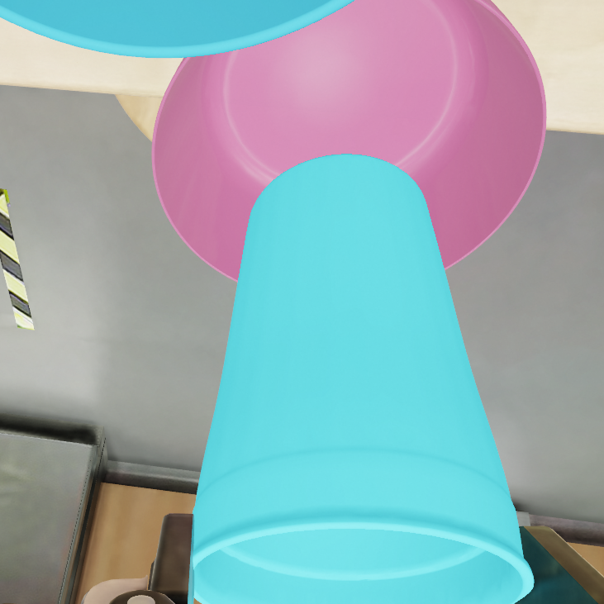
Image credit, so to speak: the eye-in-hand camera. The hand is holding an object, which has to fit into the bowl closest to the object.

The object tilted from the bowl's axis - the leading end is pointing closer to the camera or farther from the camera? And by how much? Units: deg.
2° closer
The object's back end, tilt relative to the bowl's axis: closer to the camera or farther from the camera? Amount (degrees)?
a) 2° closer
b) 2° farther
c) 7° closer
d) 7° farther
b
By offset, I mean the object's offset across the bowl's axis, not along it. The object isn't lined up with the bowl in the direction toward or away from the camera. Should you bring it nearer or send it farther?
Nearer
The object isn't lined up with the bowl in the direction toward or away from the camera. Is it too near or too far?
Too far
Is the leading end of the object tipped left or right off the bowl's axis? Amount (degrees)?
0°
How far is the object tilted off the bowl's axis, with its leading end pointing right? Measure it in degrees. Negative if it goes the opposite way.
0
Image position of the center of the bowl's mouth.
(337, 171)
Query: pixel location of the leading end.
(335, 222)
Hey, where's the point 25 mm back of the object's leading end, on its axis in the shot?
(337, 282)
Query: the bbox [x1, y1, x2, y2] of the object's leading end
[251, 150, 424, 281]
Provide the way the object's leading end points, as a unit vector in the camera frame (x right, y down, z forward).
[0.09, -0.85, 0.52]
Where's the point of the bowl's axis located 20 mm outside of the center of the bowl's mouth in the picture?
(338, 212)
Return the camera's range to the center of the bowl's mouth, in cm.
24.2 cm
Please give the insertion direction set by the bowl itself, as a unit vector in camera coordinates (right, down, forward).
[0.11, -0.83, 0.55]
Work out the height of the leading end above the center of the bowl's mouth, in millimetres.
18
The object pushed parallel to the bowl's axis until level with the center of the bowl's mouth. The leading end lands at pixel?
(335, 185)
